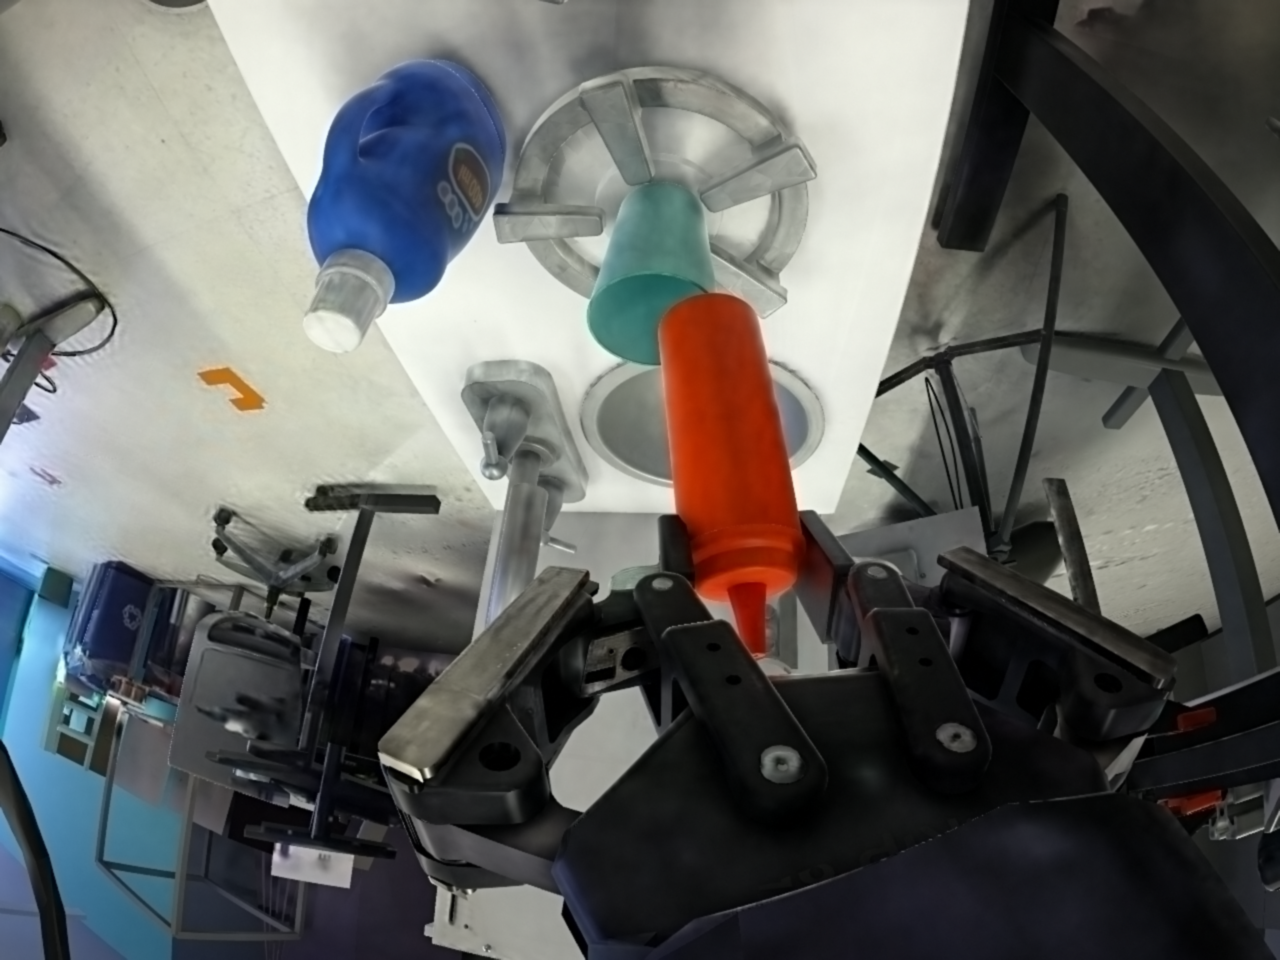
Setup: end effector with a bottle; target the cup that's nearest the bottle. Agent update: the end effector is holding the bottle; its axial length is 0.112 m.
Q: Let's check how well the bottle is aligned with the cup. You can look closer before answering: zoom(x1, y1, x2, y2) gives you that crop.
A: zoom(410, 40, 1080, 710)
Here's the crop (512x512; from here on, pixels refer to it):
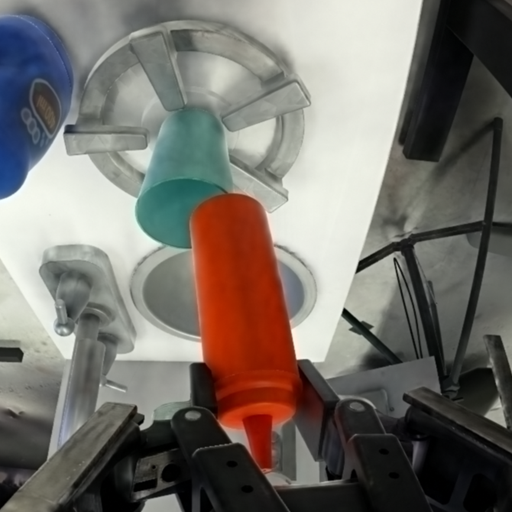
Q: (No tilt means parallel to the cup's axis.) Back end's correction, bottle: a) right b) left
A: b
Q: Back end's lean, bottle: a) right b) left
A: a
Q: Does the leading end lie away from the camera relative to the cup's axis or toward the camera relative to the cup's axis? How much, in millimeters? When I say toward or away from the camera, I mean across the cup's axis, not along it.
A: Toward, 5.9 mm
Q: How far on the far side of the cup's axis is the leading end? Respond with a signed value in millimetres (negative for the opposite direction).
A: -5.9
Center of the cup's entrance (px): (186, 215)
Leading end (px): (228, 220)
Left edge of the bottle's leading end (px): (189, 221)
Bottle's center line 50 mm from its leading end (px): (242, 313)
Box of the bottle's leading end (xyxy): [189, 191, 266, 245]
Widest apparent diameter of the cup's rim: 98 px
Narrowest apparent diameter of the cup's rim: 68 px
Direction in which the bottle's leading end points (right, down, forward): [-0.05, -0.87, 0.49]
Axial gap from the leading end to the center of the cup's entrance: 7.2 mm
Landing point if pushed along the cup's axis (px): (228, 209)
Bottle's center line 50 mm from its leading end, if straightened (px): (227, 313)
